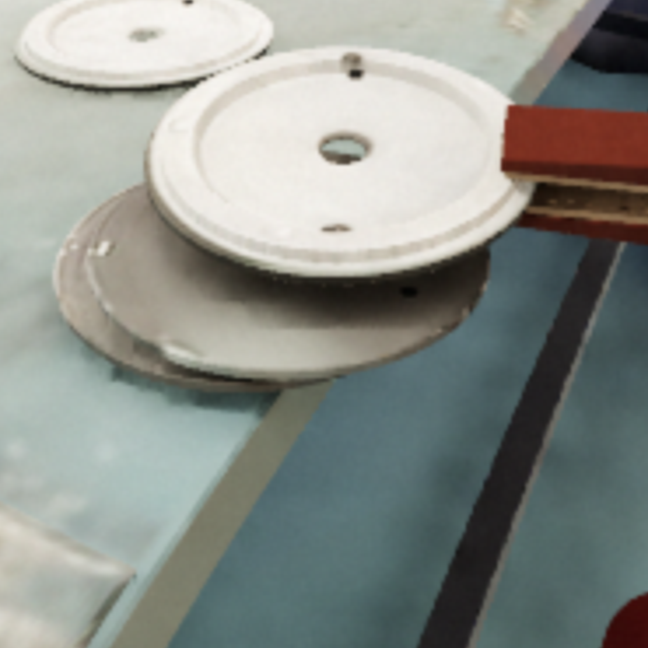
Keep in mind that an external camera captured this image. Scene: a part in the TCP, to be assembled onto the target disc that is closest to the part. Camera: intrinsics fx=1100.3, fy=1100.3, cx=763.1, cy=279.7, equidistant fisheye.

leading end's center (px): (342, 154)
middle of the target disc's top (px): (289, 241)
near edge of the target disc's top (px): (284, 370)
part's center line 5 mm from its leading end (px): (343, 136)
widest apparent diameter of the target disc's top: 403 px
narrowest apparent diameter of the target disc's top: 221 px
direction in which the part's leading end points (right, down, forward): [-0.23, 0.76, 0.60]
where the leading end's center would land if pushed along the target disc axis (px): (340, 209)
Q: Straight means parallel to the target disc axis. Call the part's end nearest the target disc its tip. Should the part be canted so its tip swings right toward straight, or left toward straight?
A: Left
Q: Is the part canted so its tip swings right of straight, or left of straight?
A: Right
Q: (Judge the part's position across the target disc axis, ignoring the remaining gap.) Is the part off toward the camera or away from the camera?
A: away from the camera
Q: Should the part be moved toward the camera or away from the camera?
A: toward the camera
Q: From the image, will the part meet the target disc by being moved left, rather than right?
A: Yes
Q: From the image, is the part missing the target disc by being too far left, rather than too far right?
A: No
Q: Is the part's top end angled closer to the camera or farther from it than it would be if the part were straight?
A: It's angled closer to the camera.
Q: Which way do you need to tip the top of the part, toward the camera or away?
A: away
